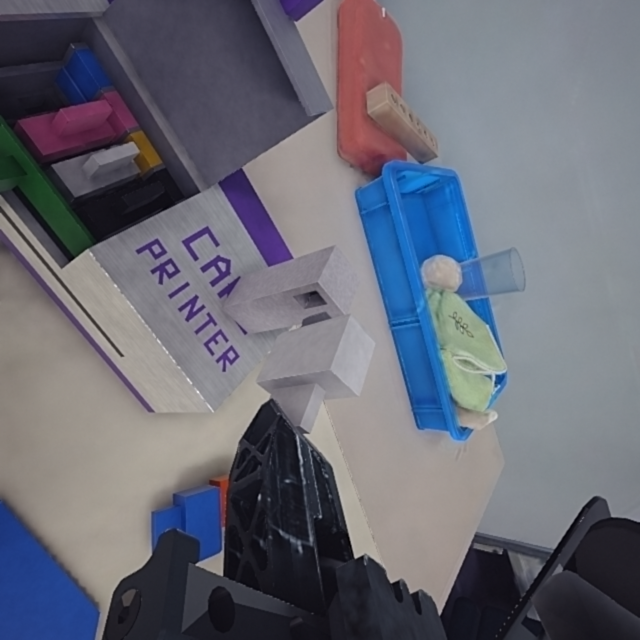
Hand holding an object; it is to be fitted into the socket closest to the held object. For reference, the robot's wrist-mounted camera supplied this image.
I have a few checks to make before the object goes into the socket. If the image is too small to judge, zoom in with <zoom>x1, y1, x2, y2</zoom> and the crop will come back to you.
<zoom>240, 270, 410, 440</zoom>
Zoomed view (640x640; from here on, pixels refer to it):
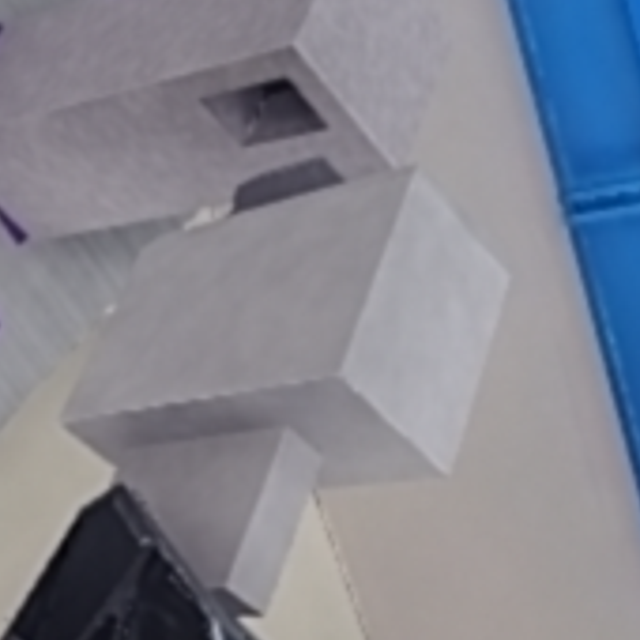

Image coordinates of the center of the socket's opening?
[263, 113]

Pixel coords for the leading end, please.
[302, 176]

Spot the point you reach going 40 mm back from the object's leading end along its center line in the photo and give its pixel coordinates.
[186, 448]

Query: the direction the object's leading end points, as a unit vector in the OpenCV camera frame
[0.32, -0.75, 0.57]

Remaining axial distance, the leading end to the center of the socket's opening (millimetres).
9.9 mm

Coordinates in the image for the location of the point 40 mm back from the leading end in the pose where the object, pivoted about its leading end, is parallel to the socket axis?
[180, 447]

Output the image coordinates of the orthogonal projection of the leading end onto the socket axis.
[236, 169]

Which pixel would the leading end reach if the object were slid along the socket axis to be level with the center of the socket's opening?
[328, 119]

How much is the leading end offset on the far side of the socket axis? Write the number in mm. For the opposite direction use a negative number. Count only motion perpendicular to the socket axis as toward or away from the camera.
-5.0

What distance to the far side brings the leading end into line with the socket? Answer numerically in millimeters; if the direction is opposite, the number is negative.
5.0

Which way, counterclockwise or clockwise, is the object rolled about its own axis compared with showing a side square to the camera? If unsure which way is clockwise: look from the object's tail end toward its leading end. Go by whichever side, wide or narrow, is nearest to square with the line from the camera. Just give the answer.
Clockwise

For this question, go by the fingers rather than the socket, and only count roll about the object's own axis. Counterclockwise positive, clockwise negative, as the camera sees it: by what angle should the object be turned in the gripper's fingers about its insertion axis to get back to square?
-5°

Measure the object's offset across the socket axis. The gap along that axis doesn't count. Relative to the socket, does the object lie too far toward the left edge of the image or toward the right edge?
It lies too far toward the right edge.

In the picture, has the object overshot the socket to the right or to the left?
It has overshot to the right.

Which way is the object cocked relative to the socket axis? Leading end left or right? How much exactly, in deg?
Left, 1°
